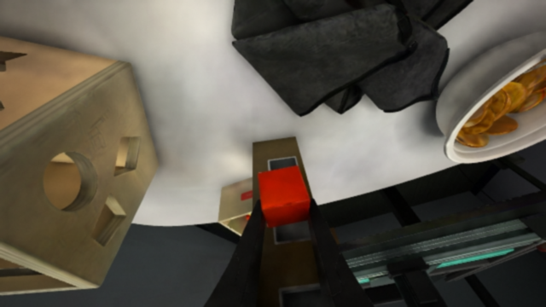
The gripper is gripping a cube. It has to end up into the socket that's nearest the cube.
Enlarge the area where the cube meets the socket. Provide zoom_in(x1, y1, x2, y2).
zoom_in(240, 130, 350, 240)
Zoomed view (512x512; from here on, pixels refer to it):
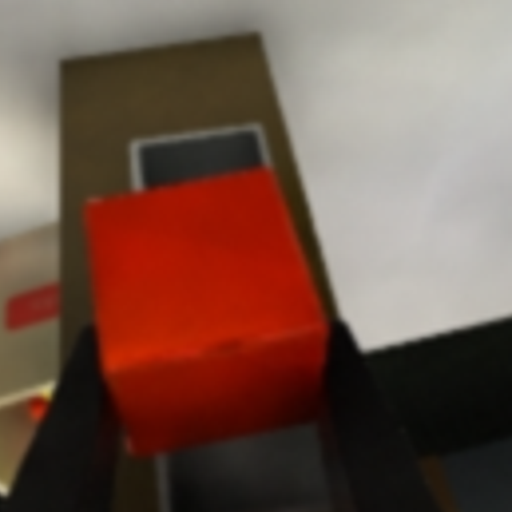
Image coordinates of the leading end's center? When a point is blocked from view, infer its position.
(207, 357)
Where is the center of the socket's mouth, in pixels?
(244, 429)
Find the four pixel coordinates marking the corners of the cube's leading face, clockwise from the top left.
(109, 300), (273, 268), (321, 422), (131, 461)
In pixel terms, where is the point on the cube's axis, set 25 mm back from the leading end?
(196, 272)
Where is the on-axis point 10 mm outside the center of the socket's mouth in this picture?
(243, 406)
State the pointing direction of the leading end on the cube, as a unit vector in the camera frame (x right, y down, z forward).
[0.11, 0.70, 0.71]
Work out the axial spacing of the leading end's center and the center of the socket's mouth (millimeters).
30.7 mm
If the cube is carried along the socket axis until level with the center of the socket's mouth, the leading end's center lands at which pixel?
(218, 433)
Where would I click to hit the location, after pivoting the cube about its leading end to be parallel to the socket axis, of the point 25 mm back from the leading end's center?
(196, 273)
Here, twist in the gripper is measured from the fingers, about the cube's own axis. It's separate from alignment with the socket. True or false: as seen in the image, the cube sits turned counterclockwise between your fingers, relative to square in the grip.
True
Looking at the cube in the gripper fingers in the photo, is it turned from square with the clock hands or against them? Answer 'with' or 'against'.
against
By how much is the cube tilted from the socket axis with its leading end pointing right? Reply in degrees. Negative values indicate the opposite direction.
0
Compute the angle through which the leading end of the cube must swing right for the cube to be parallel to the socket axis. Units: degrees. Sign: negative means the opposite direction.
0
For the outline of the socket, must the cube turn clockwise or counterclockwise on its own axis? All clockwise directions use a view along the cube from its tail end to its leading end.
clockwise
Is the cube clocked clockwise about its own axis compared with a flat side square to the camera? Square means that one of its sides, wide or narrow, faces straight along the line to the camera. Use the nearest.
no
